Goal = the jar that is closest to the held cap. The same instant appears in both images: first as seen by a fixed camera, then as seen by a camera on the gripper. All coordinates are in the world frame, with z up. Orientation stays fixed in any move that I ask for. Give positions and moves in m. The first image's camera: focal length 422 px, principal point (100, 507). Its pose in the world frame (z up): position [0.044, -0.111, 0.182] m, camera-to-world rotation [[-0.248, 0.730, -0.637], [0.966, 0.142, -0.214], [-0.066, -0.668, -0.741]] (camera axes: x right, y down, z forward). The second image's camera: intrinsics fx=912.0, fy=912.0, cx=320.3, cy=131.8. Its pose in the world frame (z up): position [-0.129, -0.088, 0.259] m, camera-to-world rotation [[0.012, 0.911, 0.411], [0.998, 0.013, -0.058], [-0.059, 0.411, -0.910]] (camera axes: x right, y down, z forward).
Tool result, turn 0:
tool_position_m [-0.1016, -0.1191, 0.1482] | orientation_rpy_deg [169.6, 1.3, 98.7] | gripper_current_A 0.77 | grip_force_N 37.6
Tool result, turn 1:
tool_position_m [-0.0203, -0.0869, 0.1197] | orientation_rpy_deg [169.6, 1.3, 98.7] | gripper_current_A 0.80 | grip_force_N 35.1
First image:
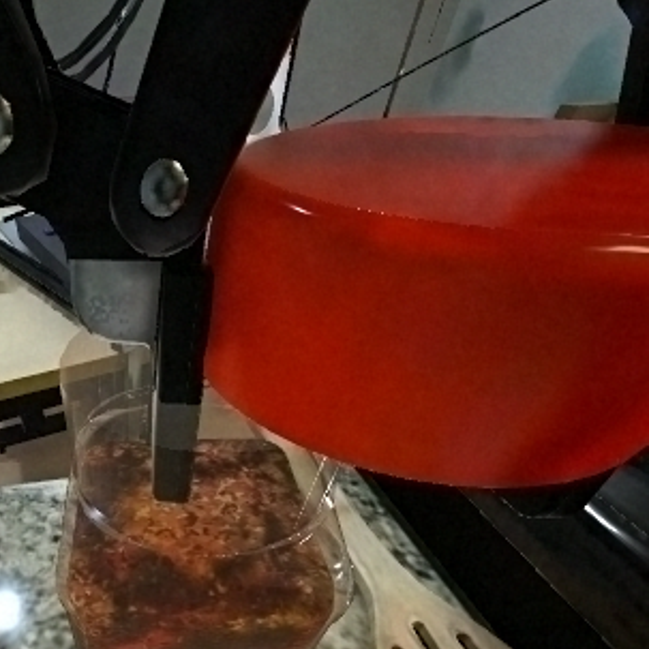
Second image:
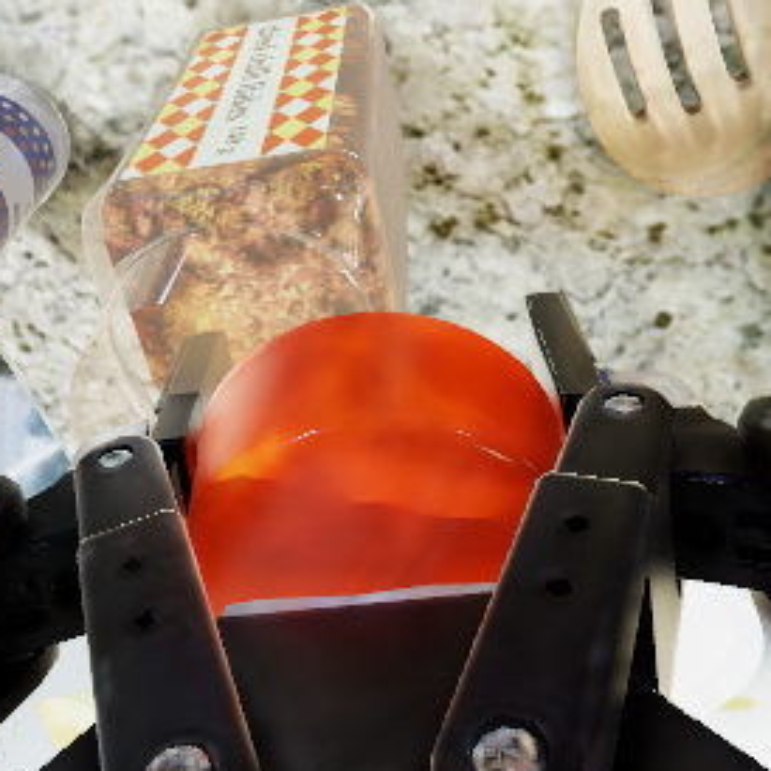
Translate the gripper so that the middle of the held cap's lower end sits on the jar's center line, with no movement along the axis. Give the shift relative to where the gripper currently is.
[-0.0018, -0.0256, 0.0000]
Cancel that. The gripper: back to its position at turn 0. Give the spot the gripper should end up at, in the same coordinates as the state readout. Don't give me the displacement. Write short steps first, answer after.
Now at [-0.0203, -0.0869, 0.1197]
Move by [-0.0813, -0.0322, 0.0285]
x: -0.0203 - 0.0813 = -0.1016
y: -0.0869 - 0.0322 = -0.1191
z: 0.1197 + 0.0285 = 0.1482
=> [-0.1016, -0.1191, 0.1482]
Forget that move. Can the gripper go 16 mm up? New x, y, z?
[-0.0203, -0.0869, 0.1357]
